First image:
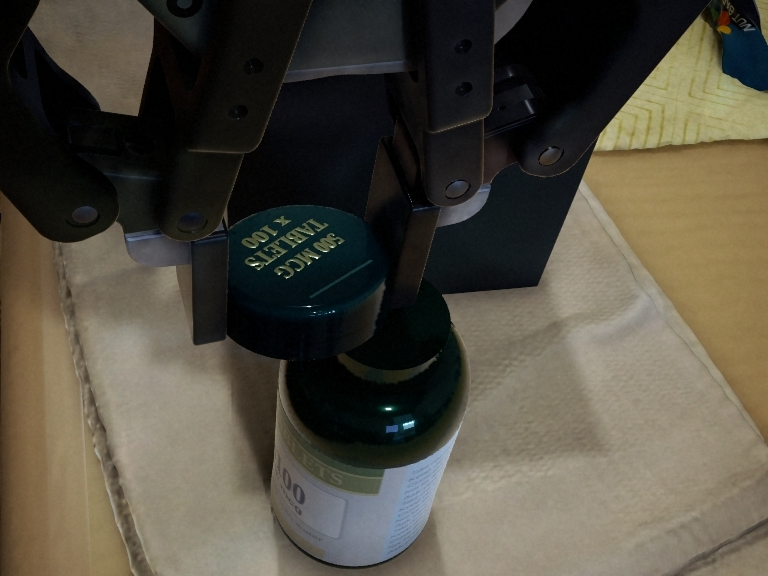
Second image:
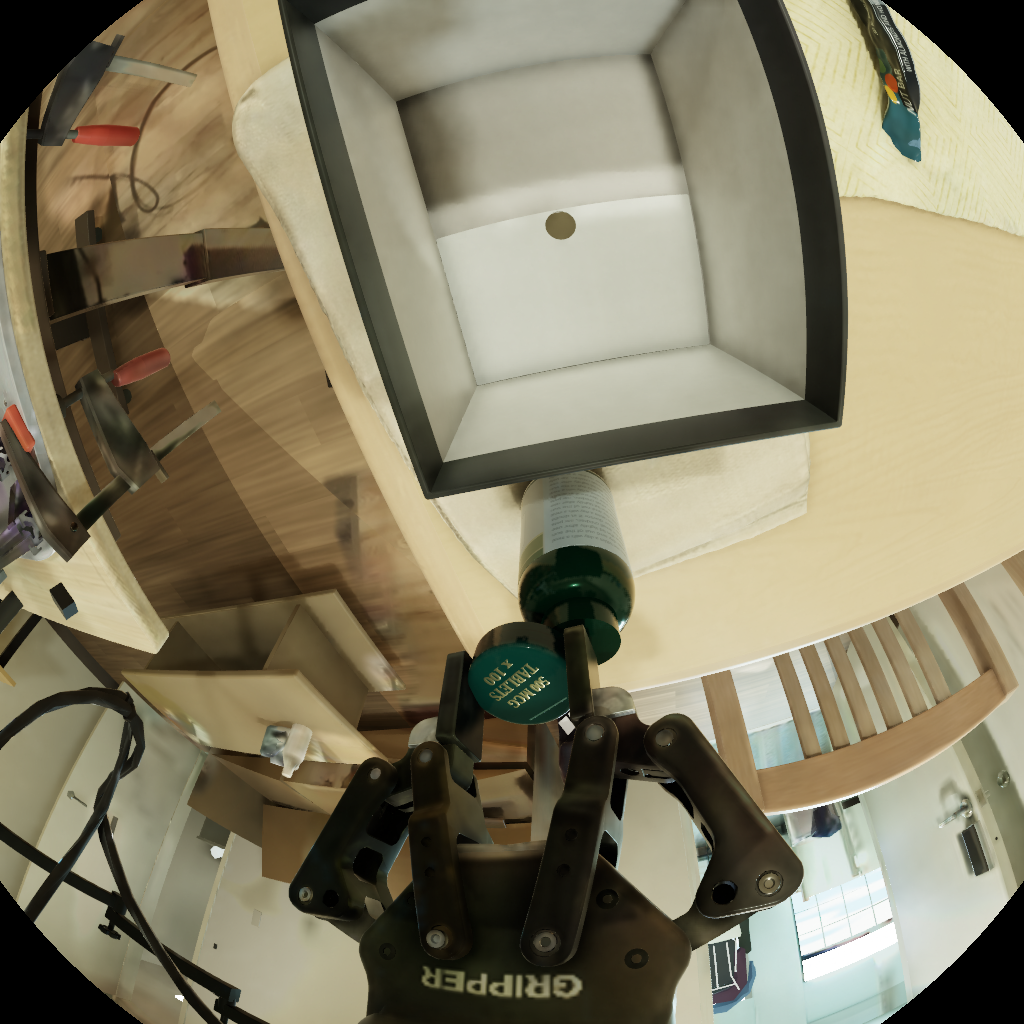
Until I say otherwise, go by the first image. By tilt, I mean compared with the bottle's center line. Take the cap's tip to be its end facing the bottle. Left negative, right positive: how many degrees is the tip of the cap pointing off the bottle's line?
6°

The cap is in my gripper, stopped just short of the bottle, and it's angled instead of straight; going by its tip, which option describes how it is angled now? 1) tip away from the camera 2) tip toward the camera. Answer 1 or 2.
2

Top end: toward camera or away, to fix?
toward

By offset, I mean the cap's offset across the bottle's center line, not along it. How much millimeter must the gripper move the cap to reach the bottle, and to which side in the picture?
20.2 mm to the right

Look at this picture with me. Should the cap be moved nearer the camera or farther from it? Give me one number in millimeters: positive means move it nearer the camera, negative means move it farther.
-4.4 mm

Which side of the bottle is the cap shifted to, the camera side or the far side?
The camera side, 4.4 mm.

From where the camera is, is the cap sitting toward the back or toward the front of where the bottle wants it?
front
